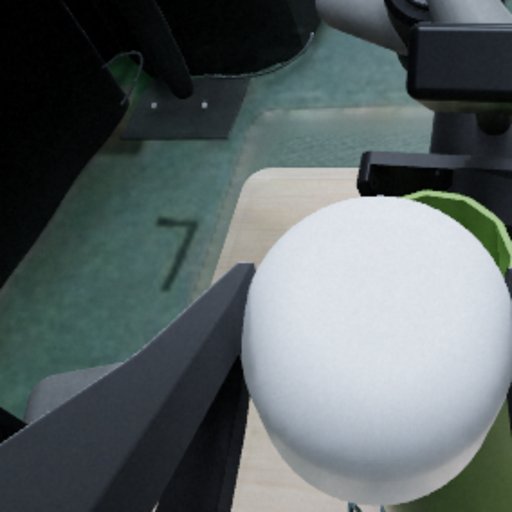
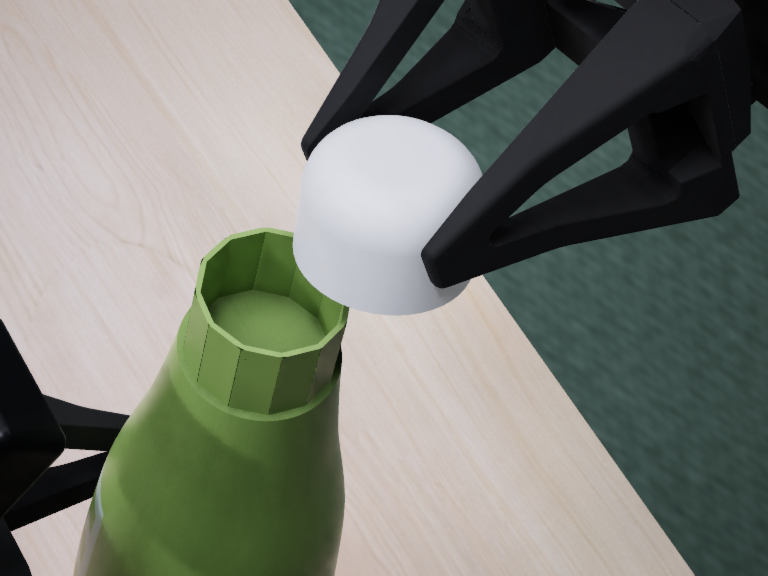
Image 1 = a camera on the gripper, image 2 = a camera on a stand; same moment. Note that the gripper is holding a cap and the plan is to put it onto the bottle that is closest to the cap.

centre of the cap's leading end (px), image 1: (377, 365)
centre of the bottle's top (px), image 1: (427, 262)
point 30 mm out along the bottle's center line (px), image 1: (407, 178)
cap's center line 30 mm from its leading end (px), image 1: (381, 298)
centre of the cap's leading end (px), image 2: (383, 253)
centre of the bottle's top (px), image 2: (274, 290)
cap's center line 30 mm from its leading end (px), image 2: (399, 155)
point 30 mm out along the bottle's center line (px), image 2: (293, 214)
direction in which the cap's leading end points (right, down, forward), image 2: [-0.12, 0.74, 0.67]
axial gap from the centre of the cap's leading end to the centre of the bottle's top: 8.6 mm
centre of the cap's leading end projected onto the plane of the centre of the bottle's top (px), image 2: (377, 274)
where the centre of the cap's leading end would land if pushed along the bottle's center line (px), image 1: (385, 383)
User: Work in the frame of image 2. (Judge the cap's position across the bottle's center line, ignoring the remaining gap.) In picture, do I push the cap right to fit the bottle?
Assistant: No
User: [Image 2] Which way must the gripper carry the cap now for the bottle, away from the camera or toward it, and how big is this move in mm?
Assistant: Toward the camera, 12.9 mm.
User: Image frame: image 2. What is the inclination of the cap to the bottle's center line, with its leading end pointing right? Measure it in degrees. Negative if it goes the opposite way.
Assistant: +5
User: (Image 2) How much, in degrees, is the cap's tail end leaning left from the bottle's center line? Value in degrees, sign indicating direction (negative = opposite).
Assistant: +5
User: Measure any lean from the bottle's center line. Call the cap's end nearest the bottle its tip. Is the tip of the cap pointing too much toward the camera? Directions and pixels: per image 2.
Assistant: Yes
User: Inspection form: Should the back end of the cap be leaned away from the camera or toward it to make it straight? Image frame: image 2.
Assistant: The back end should be leaned 11° toward the camera.
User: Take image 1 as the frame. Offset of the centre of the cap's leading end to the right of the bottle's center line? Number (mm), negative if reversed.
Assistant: -15.2
